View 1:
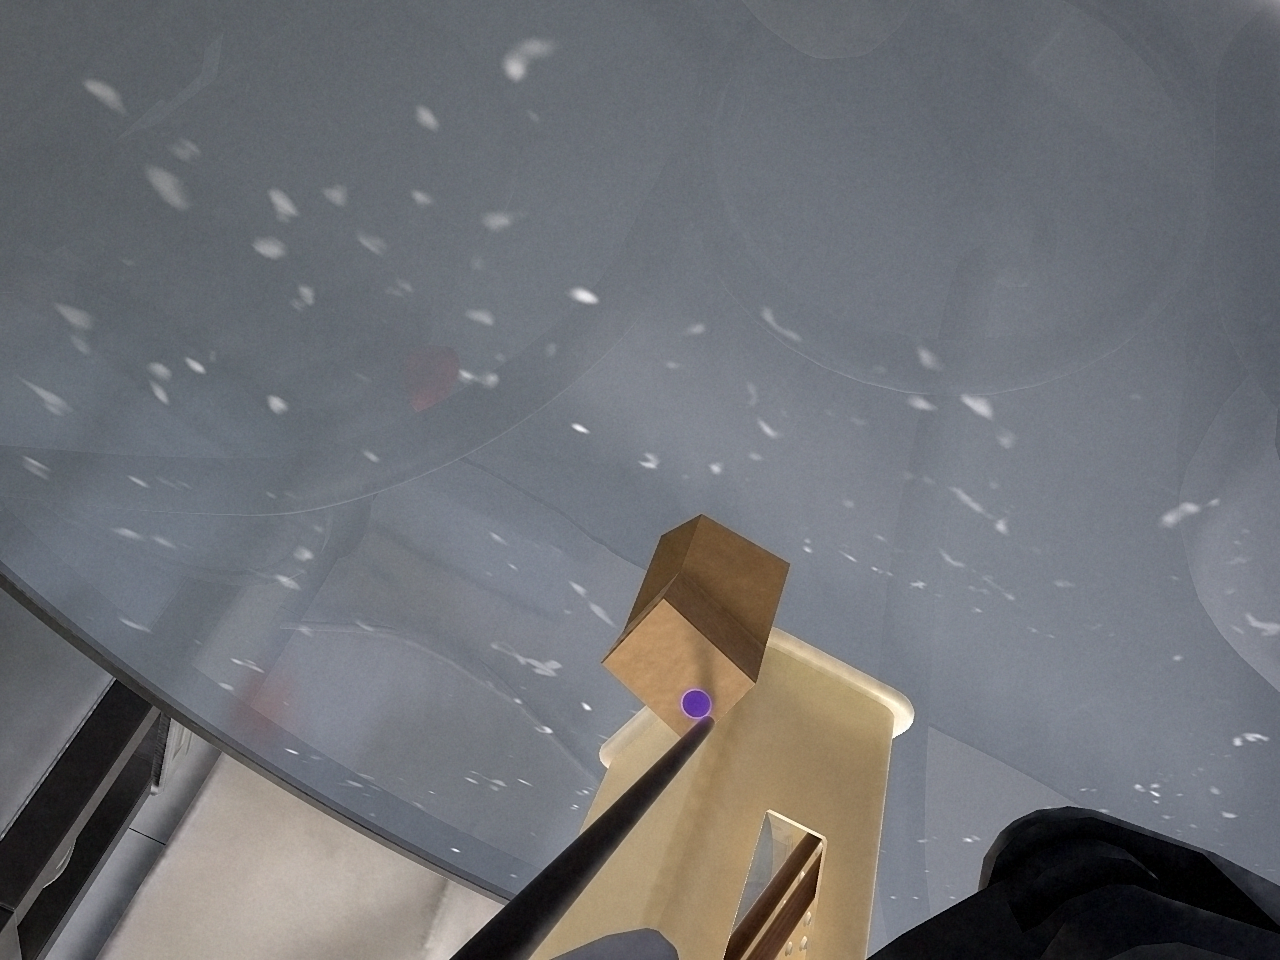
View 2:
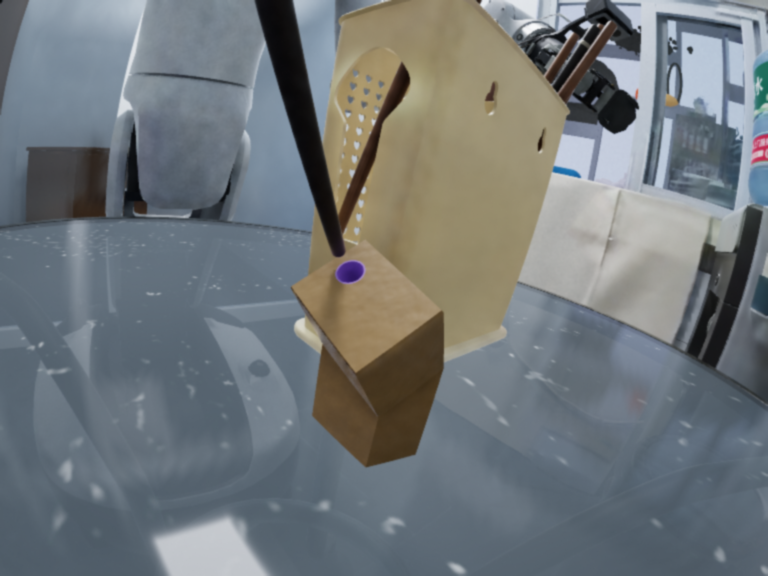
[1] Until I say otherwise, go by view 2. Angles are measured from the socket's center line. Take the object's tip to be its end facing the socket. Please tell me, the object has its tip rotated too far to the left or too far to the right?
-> Too far to the left.
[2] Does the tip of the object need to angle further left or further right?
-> Further right
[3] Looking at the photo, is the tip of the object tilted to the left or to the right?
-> To the left.
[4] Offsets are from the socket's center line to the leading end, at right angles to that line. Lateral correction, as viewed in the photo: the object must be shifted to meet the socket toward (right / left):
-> Right
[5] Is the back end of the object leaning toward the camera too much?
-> Yes
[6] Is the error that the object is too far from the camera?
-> Yes
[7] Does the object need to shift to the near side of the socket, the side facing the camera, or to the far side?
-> near
